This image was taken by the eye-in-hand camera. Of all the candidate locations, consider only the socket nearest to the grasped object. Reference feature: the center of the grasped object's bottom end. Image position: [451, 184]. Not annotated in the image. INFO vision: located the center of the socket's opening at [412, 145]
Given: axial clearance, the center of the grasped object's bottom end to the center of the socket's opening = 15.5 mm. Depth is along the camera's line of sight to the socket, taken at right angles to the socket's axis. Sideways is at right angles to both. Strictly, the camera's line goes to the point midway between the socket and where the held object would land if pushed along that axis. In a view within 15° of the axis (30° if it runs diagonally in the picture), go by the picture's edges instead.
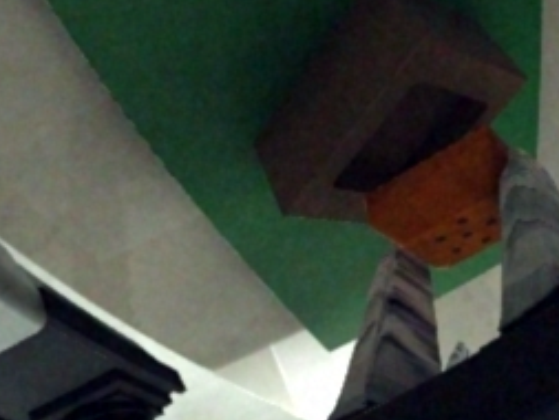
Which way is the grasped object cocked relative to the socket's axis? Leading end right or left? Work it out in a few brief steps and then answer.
Leading end at [451, 184]
10 mm back along its center line: [459, 210]
If it were straight, that would be at [467, 208]
The difference has a component of 7.5 px left
At about 3.38 px/mm, that's 7.5 / 3.38 = 2.2 mm
Its back end leans asin(2.2 / 10) = 13° that way, so its leading end points right
So: Right
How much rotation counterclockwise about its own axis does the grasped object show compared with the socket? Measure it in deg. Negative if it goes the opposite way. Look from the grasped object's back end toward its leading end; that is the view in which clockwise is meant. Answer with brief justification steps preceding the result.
Across its leading end, its midline runs from [393, 216] to [511, 149]
Matched to the socket, that would run from [406, 222] to [499, 141]
So it's rolled about 17° clockwise
So: -17
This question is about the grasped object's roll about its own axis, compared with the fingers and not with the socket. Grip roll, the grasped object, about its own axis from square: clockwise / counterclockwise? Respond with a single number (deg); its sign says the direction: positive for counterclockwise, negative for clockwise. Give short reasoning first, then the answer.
Across its leading end, its midline runs from [393, 216] to [511, 149]
Square in the fingers, that would run from [405, 222] to [501, 142]
So it's rolled about 15° clockwise
So: -15
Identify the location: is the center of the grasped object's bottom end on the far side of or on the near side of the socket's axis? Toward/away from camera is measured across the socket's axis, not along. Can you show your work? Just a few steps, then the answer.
Leading end at [451, 184], socket at [412, 145]
Gap along the axis ≈ 15.5 mm
Pushed straight in, it lands at [427, 149]
Its miss has a component of 11.2 px to the far side
Scale that way ≈ 1.71 px/mm
Offset = 11.2 / 1.71 = 6.5 mm
So: Far side
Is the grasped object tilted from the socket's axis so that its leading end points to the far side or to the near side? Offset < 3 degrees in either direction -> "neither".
Far side
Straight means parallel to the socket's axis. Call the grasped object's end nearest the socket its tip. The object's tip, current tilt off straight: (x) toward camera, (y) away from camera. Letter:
y
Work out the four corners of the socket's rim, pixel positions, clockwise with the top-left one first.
[416, 79], [491, 104], [409, 198], [328, 187]
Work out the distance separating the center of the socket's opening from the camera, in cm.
19.1 cm
